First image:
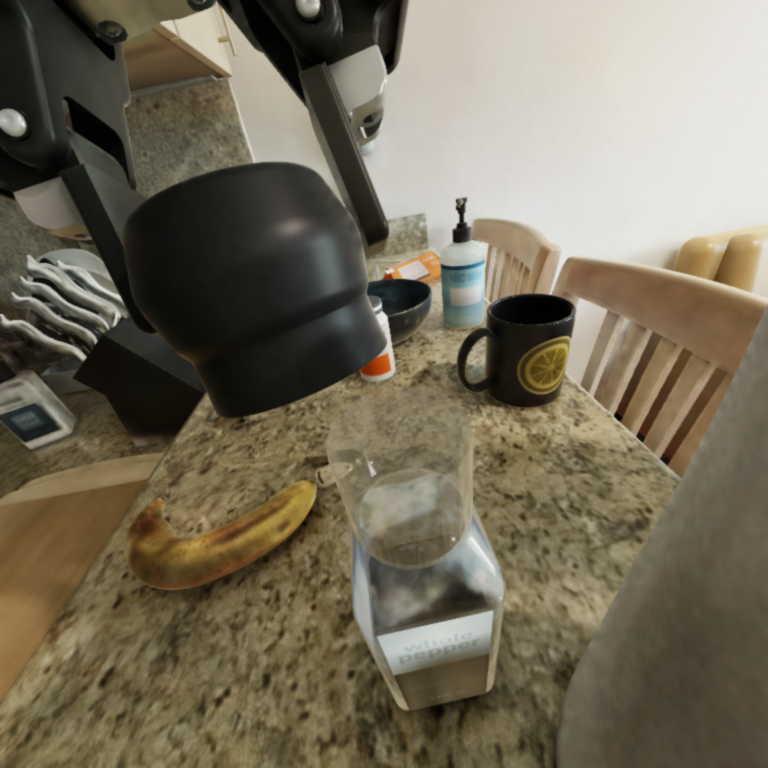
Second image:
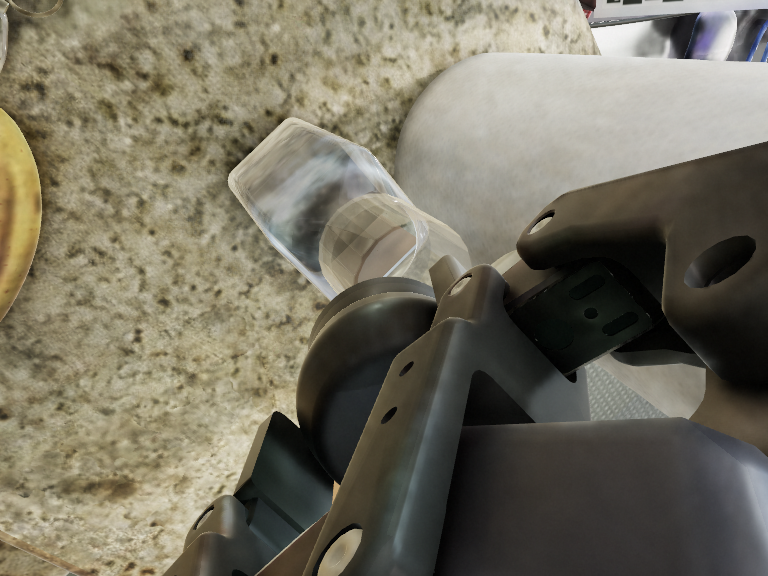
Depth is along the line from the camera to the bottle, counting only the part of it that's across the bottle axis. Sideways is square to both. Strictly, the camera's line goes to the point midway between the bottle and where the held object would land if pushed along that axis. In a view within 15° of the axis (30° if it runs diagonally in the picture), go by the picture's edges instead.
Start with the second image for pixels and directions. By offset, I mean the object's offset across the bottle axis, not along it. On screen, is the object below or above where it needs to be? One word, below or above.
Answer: below

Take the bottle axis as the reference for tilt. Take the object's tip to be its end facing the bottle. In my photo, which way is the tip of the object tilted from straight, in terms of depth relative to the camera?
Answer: Away from the camera

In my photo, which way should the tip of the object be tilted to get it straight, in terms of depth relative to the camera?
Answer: Toward the camera

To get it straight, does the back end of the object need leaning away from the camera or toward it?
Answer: Away from the camera

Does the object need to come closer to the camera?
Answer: No.

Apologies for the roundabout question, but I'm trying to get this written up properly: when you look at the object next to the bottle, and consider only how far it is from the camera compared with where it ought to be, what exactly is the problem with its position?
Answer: It's too close to the camera
